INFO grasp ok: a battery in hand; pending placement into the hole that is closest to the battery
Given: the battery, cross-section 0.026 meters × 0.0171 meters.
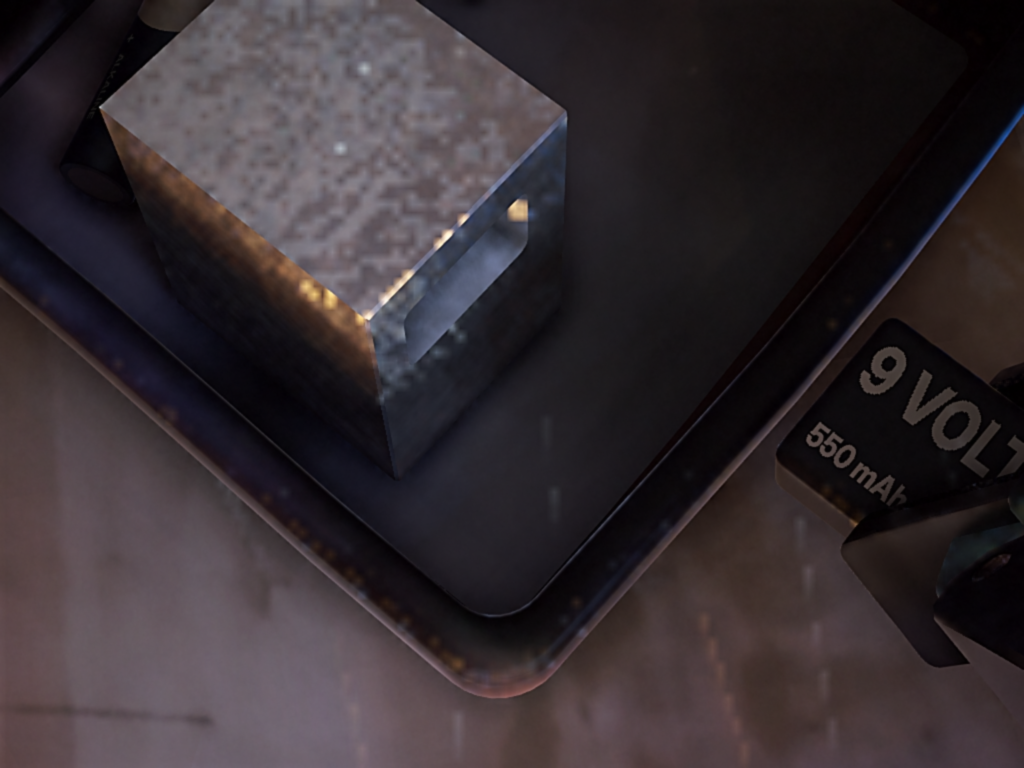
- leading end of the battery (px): (828, 397)
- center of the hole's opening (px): (467, 280)
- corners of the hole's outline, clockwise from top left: (527, 188), (527, 245), (410, 369), (402, 317)
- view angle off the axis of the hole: 72°
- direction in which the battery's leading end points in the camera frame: [-0.75, -0.60, 0.28]
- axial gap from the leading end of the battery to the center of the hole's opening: 52.5 mm
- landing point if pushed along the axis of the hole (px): (540, 181)
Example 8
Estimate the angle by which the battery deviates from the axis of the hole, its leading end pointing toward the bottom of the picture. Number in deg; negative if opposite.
0
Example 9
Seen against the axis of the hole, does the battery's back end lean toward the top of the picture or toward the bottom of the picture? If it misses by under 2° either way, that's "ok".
ok
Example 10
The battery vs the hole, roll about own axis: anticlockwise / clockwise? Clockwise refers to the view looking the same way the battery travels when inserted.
anticlockwise
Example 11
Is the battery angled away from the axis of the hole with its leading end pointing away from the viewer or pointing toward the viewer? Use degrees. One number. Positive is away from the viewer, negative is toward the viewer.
1
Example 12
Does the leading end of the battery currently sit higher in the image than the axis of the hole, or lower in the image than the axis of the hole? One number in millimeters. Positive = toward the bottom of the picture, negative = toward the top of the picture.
-17.9
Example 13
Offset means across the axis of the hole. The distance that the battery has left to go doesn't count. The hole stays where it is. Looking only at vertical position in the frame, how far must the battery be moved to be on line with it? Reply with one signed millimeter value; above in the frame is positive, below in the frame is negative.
-17.9 mm
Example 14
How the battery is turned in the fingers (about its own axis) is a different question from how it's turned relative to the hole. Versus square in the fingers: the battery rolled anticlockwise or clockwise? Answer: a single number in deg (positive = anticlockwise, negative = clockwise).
21
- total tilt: 1°
